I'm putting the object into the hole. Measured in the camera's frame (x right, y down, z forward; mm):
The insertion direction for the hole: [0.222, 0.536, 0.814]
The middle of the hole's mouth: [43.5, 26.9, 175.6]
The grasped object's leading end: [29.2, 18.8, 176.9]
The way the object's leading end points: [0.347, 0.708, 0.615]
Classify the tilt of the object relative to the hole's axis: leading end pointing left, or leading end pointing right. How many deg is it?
7.9° right
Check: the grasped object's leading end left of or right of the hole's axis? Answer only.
Left
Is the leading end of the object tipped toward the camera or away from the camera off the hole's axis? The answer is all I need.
Toward
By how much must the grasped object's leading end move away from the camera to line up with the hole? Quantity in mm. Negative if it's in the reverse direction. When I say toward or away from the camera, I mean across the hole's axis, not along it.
-7.5
